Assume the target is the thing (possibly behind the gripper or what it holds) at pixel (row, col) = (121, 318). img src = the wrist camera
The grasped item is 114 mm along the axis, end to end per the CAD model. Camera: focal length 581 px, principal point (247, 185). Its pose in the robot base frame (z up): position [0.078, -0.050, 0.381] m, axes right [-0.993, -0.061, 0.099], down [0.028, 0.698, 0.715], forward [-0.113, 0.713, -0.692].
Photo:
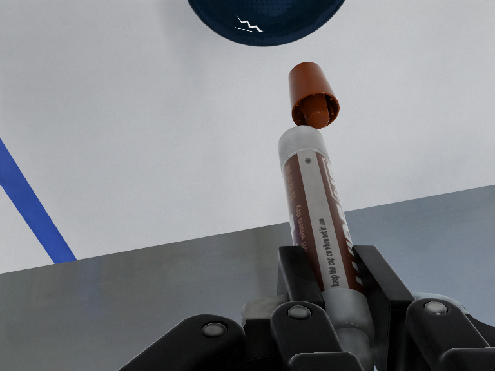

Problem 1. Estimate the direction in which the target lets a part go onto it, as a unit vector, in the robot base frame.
[0.00, 0.00, -1.00]
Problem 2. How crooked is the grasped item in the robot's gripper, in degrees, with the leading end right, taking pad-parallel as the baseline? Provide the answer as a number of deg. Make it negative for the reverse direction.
1
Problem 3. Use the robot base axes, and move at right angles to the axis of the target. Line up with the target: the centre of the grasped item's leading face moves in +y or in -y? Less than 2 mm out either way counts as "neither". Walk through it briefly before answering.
Move right ≈ 8.6 mm, along [-0.95, -0.33, 0.00]
Move away from the camera ≈ -4.2 mm, along [-0.33, 0.95, 0.00]
y: 8.6 × -0.33 + -4.2 × 0.95 = -6.8 mm
Final answer: -y
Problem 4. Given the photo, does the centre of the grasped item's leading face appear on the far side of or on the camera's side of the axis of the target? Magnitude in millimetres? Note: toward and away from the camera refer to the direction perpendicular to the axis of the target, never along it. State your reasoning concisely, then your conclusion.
Leading end at (301, 145), target at (318, 121)
Gap along the axis ≈ 5.9 mm
Pushed straight on, it lands at (298, 134)
Its miss has a component of 8.2 px away from the camera
Scale that way ≈ 1.95 px/mm
Offset = 8.2 / 1.95 = 4.2 mm
Final answer: Far side, 4.2 mm
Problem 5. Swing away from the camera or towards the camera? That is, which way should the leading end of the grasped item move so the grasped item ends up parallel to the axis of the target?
Towards
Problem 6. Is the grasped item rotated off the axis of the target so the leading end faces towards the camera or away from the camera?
Away
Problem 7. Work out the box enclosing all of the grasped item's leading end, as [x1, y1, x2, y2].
[277, 124, 324, 164]
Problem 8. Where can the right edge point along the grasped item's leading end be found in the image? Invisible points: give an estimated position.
(324, 139)
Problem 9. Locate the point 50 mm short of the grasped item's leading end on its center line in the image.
(319, 232)
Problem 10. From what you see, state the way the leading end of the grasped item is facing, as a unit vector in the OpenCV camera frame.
[-0.04, -0.60, 0.80]
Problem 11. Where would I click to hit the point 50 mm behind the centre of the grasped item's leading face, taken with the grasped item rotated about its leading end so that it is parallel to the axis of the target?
(326, 249)
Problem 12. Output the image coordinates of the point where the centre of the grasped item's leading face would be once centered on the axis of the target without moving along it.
(321, 131)
